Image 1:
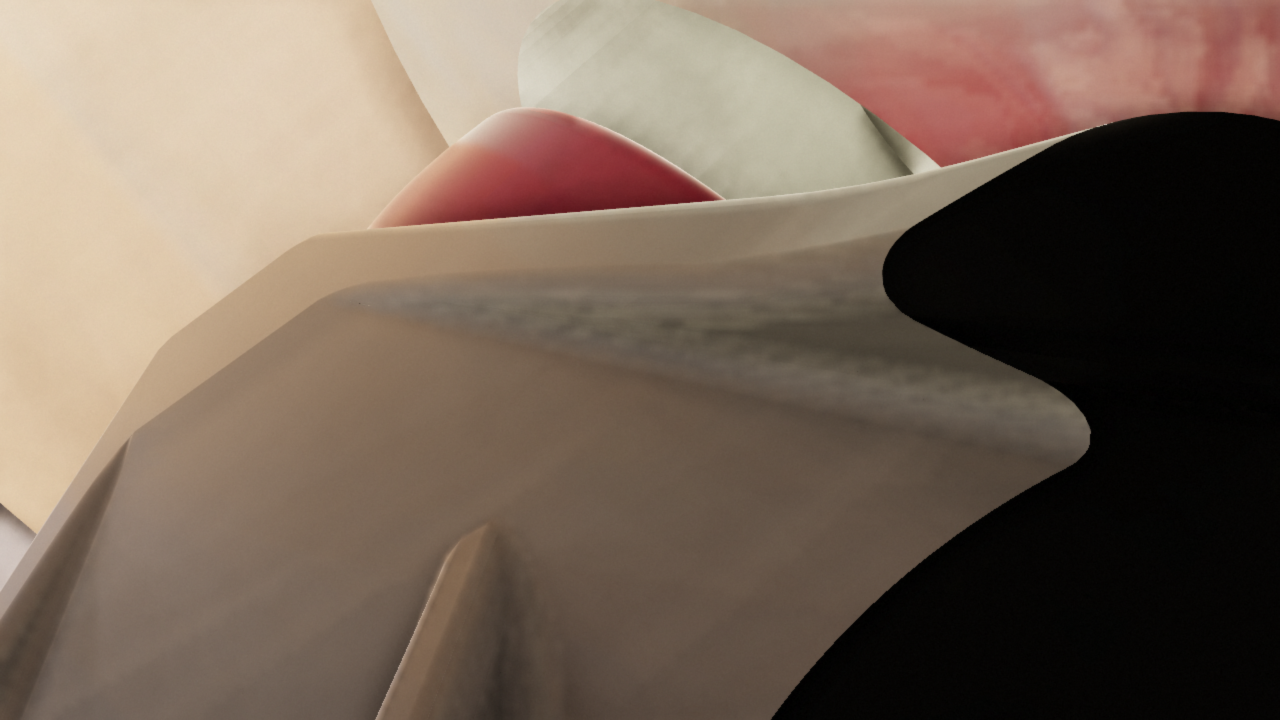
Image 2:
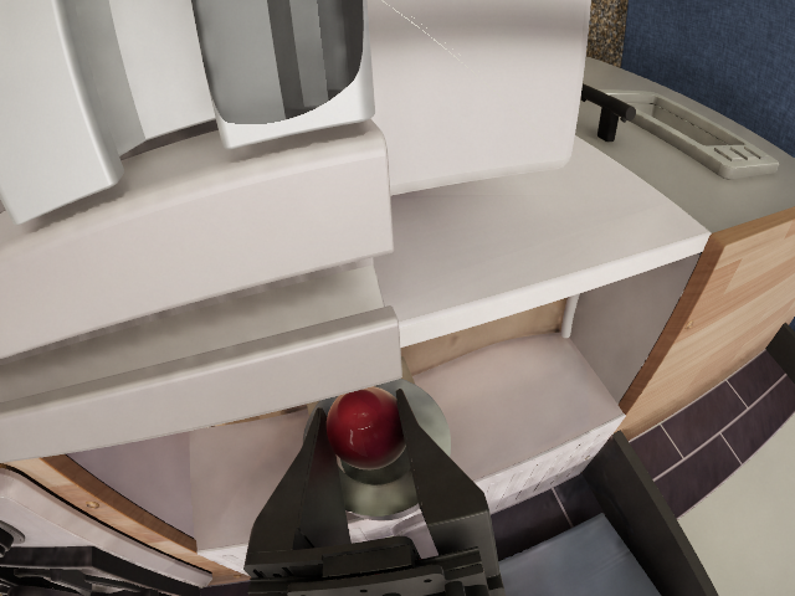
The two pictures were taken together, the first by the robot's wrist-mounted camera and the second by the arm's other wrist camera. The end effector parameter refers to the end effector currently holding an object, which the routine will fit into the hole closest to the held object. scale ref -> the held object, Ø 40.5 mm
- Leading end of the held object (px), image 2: [369, 431]
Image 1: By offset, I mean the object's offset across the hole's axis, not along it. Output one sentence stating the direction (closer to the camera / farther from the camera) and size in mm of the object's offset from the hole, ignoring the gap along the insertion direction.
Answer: The object is 5.4 mm farther from the camera.
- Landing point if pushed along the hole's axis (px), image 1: [753, 345]
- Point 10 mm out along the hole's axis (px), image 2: [374, 437]
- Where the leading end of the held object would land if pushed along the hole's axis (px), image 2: [370, 432]
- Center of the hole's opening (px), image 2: [375, 442]
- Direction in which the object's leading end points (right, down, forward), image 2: [0.06, 0.55, 0.83]
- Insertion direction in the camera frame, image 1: [0.69, -0.68, 0.23]
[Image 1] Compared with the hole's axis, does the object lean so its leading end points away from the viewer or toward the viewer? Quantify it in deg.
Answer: Toward, 1 degree
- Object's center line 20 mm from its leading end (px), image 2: [364, 421]
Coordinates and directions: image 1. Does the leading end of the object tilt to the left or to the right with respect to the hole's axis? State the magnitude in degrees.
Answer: Left, 2 degrees
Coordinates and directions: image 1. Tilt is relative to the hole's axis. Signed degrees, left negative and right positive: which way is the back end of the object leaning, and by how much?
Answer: +2°
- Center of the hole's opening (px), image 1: [803, 350]
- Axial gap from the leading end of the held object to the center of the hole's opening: 1.4 mm
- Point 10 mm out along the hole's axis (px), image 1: [677, 479]
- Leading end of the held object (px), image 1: [737, 361]
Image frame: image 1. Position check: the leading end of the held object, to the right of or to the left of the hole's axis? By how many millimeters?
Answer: Left, 2.2 mm
